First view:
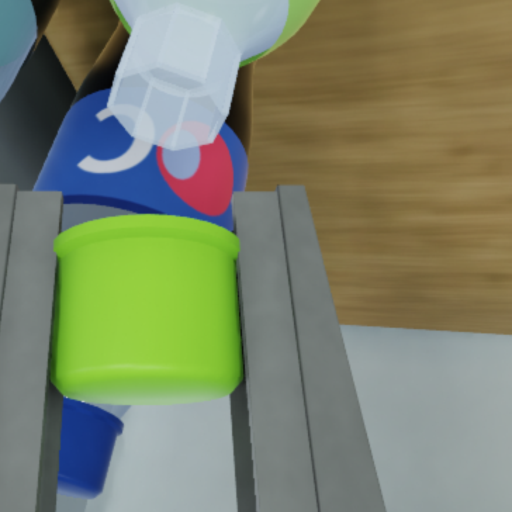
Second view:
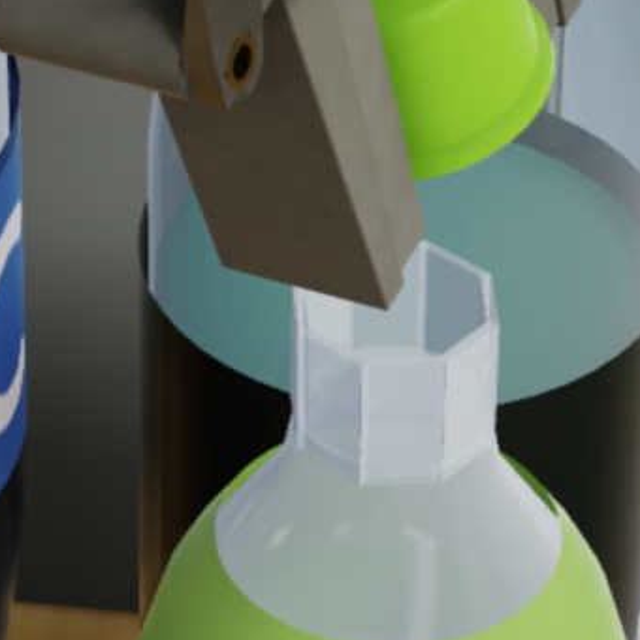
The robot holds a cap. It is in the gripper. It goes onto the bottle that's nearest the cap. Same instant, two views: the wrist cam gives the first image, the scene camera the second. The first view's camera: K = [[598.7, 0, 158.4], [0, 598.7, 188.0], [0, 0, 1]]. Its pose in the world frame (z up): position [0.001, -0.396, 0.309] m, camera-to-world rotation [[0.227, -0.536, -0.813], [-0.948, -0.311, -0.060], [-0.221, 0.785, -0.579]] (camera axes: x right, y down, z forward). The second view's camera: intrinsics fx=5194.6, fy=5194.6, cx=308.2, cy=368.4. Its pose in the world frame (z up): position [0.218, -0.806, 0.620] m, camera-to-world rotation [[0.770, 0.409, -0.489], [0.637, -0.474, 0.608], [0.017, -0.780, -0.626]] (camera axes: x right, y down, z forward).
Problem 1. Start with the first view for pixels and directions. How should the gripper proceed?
Swing the cap's rear end 15° left and 7° toward the camera, pivoting on its leading end. Shift the cap 4.1 mm left and 5.3 mm away from the camera. Then guide it straight on.
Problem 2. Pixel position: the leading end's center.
(146, 254)
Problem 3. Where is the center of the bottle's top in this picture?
(165, 110)
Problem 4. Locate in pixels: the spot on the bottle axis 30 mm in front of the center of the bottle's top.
(131, 223)
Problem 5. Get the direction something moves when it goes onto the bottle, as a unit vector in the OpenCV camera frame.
[0.22, -0.78, 0.58]
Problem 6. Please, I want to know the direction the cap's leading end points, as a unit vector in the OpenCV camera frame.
[-0.01, -0.89, 0.46]
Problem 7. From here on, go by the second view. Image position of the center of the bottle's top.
(395, 301)
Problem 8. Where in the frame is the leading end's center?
(419, 83)
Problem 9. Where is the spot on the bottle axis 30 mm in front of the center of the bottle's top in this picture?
(402, 107)
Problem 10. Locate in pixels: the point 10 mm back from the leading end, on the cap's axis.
(401, 23)
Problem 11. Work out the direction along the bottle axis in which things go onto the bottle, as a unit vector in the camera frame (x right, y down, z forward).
[-0.02, 0.78, 0.63]
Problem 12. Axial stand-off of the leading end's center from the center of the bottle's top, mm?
38.2 mm
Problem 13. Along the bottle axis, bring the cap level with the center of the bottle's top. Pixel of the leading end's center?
(410, 334)
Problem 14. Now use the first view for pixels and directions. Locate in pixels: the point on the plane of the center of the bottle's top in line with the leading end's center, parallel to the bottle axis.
(189, 99)
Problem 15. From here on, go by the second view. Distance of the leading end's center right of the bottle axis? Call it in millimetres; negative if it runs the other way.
2.0
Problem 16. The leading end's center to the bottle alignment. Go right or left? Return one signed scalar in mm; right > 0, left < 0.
-2.0
